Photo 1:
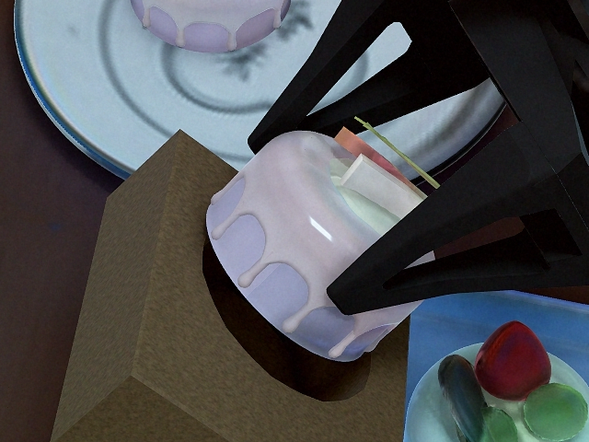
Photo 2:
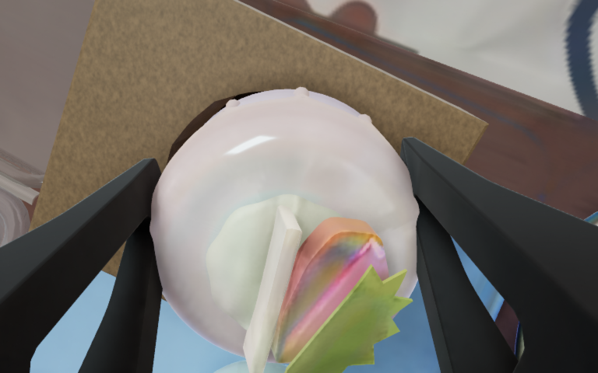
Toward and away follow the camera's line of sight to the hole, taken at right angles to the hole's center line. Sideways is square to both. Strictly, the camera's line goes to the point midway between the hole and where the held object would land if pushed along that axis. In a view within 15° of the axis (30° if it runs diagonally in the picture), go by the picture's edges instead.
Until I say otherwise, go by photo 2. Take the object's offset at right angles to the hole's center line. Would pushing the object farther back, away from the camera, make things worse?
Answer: No

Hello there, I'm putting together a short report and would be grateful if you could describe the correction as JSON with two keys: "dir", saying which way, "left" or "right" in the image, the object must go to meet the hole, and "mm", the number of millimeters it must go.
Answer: {"dir": "left", "mm": 5.3}

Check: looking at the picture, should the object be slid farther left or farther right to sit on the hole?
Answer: Farther left

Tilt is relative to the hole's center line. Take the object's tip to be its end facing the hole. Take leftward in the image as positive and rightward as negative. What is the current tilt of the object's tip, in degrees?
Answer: 8°
